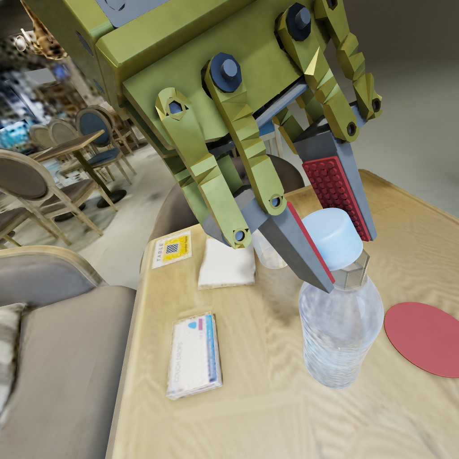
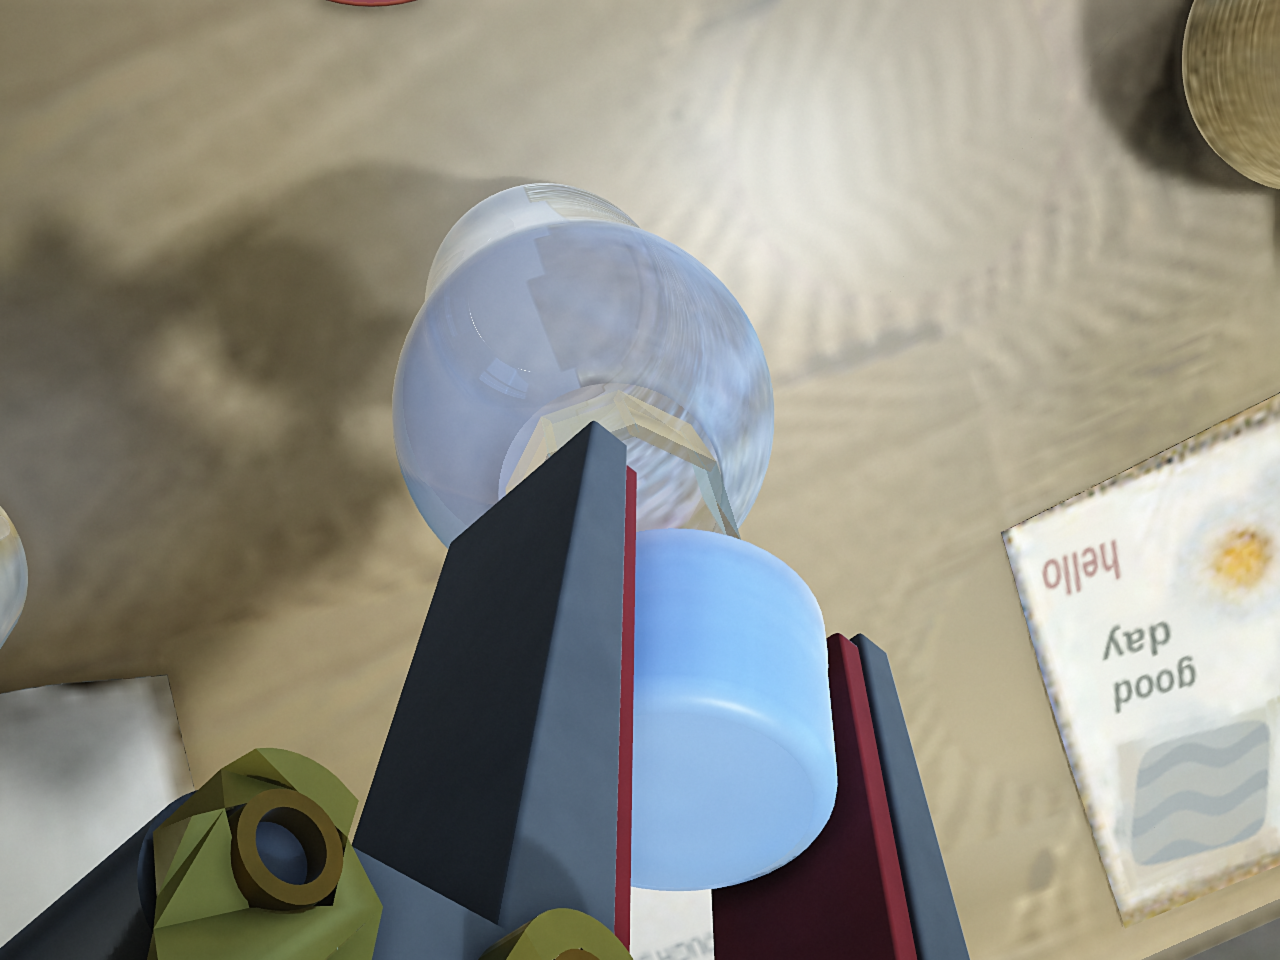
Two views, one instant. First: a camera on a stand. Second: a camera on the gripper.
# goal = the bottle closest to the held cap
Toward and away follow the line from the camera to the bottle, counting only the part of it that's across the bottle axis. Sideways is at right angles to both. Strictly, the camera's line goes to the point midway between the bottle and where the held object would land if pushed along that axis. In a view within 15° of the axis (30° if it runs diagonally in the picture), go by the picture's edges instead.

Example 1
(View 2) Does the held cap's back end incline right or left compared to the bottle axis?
left

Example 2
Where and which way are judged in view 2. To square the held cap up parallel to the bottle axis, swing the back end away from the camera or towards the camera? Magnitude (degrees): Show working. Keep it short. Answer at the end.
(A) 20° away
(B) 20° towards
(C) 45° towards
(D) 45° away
If it were straight, the held cap would be seen about 25° from end-on
It's seen about 45° from end-on
Its back end leans 45 - 25 = 20° away from the camera, so its leading end points towards the camera
So: B

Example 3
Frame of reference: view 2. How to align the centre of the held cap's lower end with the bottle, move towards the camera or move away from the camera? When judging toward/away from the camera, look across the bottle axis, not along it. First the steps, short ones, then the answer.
View 2: leading end at [675, 634], bottle at [626, 538]
View 1: leading end at [333, 251], bottle at [345, 255]
Let g be the gap along the axis, d the offset away from view 2's camera, and s the offset to the right in view 2
s ≈ 1.5 mm
In view 2 it looks 11.5 mm out along the axis: 0.33 g + 0.94 d - 0.02 s = 11.5
In view 1 it looks 1.1 mm out along the axis: 0.65 g - 0.44 d - 0.62 s = 1.1
Solving: g = 9.2 mm, d = 9.0 mm
So: towards
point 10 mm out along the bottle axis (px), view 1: [346, 244]
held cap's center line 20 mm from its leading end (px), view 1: [319, 227]
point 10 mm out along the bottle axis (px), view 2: [636, 568]
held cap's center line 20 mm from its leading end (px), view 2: [673, 784]
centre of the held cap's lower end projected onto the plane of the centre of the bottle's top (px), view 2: [664, 602]
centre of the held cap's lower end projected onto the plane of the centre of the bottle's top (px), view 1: [332, 261]

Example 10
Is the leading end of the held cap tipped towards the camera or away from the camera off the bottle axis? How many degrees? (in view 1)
towards, 3°

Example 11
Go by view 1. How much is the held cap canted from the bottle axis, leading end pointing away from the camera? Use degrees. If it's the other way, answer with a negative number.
-3

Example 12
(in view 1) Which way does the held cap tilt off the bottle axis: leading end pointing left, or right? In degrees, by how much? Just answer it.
right, 24°

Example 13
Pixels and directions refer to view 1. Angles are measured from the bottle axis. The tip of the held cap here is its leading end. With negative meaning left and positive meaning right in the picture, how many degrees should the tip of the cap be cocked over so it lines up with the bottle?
-24°
